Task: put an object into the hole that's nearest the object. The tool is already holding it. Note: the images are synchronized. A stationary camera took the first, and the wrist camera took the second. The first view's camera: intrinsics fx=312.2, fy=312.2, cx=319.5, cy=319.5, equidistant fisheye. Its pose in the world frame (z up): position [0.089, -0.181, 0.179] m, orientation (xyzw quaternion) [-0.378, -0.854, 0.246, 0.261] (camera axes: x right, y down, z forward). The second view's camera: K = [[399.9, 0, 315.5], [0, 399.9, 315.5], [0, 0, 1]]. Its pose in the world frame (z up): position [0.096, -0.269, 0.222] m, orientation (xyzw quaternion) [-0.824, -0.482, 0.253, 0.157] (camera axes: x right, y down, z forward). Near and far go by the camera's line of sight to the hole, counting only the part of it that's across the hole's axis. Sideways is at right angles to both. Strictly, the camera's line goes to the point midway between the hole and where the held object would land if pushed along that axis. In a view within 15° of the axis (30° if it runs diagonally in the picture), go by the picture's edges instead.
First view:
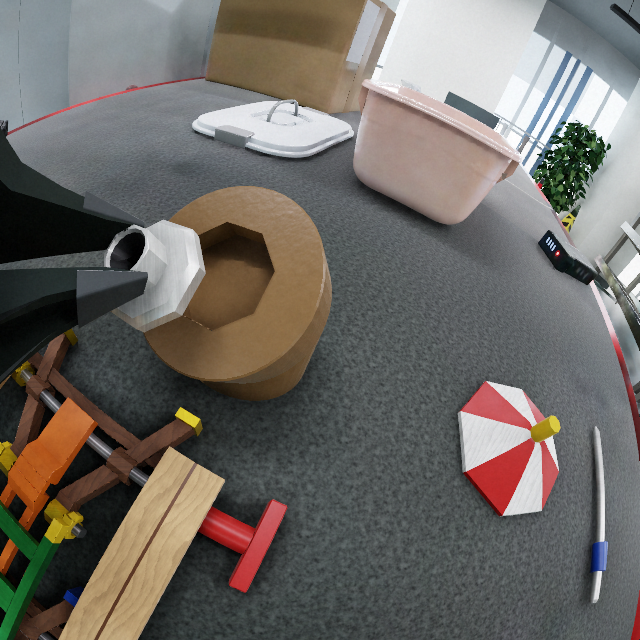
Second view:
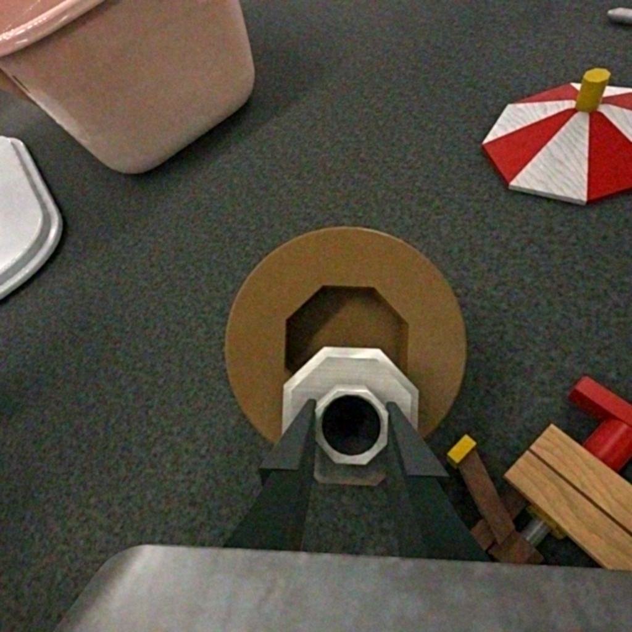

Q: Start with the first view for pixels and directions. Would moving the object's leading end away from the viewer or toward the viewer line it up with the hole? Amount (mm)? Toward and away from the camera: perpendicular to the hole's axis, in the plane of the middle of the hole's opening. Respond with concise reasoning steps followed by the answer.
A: Leading end at (156, 276), hole at (218, 272)
Gap along the axis ≈ 20.6 mm
Pushed straight in, it lands at (180, 290)
Its miss has a component of 21.9 px away from the viewer
Scale that way ≈ 1.7 px/mm
Offset = 21.9 / 1.7 = 12.9 mm
Answer: Toward, 12.9 mm

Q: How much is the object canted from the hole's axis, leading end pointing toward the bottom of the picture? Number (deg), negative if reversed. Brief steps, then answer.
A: Leading end at (156, 276)
20 mm back along its center line: (129, 254)
If it were straight, that would be at (127, 258)
The difference has a component of 3.7 px toward the top of the picture
At about 2.65 px/mm, that's 3.7 / 2.65 = 1.4 mm
Its rear end leans asin(1.4 / 20) = 4° that way, so its leading end points toward the bottom of the picture
Answer: 4

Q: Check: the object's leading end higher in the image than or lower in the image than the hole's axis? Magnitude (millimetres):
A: Lower, 17.5 mm
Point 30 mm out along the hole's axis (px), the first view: (188, 245)
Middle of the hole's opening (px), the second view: (346, 347)
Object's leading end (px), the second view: (349, 412)
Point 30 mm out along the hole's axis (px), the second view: (354, 353)
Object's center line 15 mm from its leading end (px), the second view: (350, 421)
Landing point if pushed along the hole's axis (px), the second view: (344, 400)
